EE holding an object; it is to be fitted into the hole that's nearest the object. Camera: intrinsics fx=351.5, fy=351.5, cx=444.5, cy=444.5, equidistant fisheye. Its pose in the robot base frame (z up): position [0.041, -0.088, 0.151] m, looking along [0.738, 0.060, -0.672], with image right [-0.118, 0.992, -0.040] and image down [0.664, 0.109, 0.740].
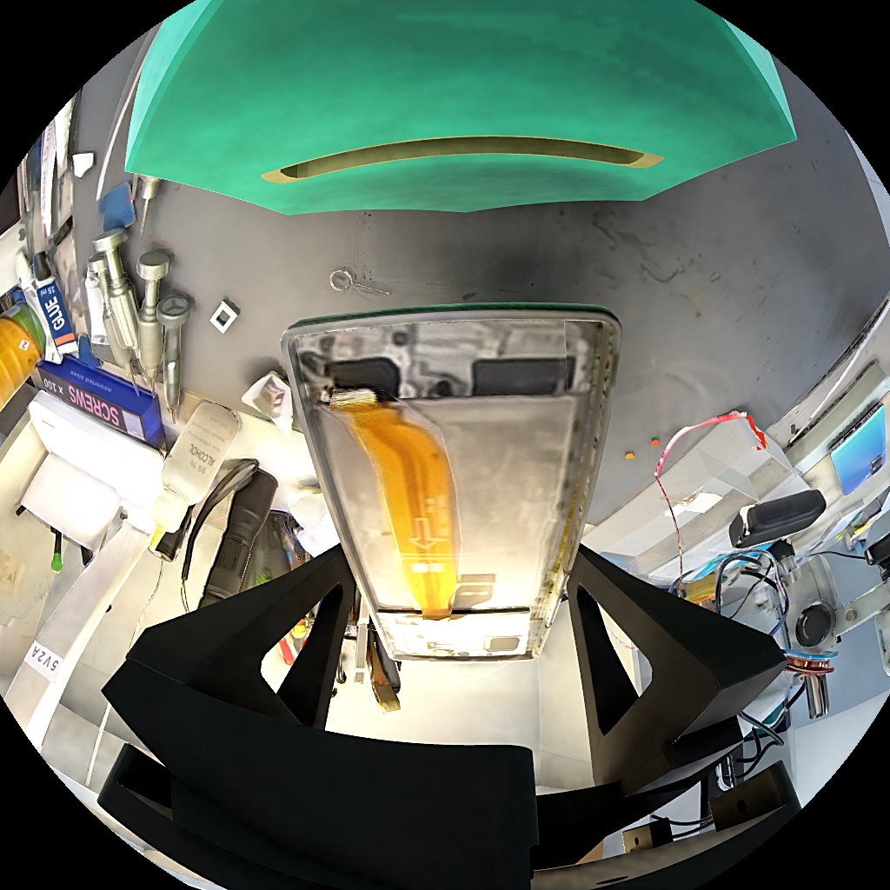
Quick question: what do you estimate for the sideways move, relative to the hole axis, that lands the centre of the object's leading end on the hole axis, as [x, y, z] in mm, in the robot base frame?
[-0.8, 4.6, -0.2]

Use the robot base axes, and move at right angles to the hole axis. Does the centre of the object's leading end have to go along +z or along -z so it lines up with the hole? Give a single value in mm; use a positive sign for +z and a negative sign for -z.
-0.2

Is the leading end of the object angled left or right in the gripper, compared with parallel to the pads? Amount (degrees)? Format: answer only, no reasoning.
left, 1°

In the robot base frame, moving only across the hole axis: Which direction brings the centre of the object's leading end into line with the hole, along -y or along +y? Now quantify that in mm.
+y, 4.6 mm

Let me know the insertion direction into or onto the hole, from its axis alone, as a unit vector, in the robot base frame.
[-0.90, -0.18, -0.40]

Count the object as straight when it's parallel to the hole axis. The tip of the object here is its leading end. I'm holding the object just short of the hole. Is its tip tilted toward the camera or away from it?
Toward the camera.

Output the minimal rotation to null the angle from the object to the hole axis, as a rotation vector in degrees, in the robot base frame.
[2, -9, 0]
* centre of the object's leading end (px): (446, 304)
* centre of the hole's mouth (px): (460, 146)
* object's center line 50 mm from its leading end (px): (457, 495)
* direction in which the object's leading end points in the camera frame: [-0.06, -0.83, -0.55]
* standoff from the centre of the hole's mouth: 34.3 mm
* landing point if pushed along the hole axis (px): (437, 147)
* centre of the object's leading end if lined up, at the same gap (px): (469, 303)
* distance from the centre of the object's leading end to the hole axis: 4.7 mm
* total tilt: 9°
